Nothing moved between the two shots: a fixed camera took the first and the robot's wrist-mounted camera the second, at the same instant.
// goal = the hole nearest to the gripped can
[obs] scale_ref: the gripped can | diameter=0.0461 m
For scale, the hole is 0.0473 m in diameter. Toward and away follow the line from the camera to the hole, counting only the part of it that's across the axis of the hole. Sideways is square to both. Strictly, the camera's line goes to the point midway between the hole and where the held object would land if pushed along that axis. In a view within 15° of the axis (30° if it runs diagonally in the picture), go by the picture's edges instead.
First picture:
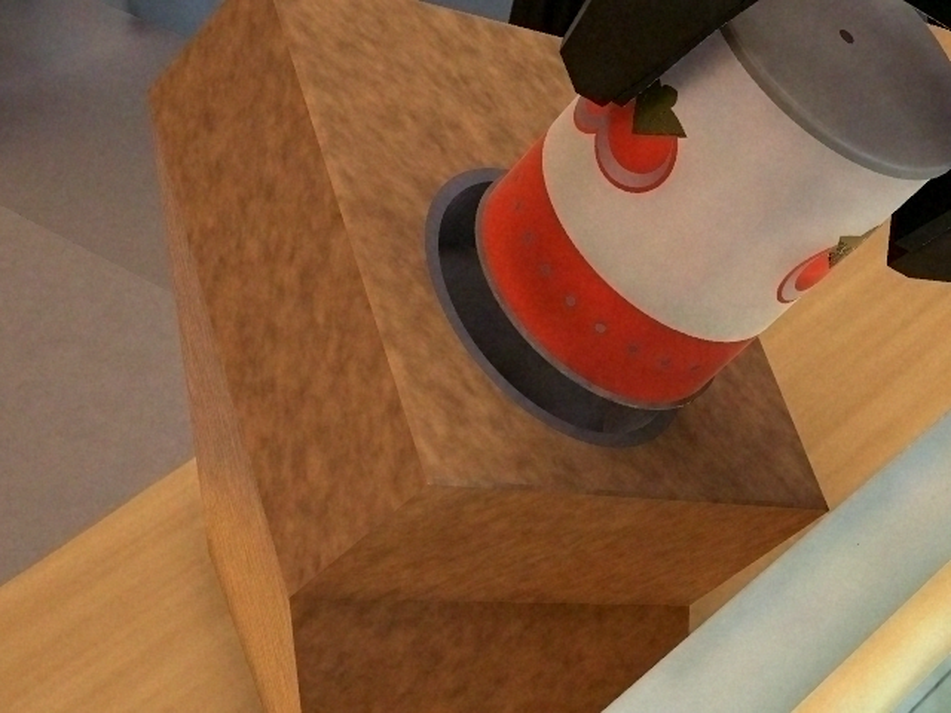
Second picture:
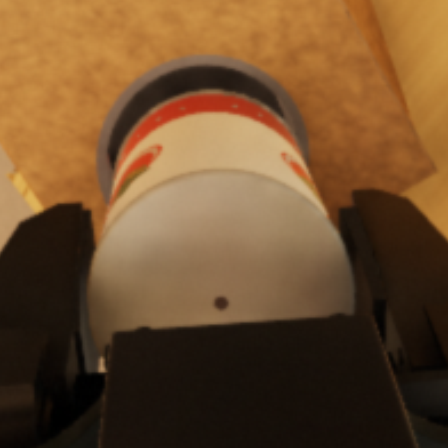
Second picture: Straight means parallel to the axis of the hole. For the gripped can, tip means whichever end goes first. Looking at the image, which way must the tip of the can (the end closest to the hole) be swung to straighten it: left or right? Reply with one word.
left
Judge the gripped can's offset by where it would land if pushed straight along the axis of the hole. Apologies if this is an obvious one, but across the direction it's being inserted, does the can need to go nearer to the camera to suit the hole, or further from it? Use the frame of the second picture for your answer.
nearer
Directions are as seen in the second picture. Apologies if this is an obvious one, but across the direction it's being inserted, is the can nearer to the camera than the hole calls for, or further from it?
further
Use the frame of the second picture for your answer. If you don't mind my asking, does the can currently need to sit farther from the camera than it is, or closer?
closer
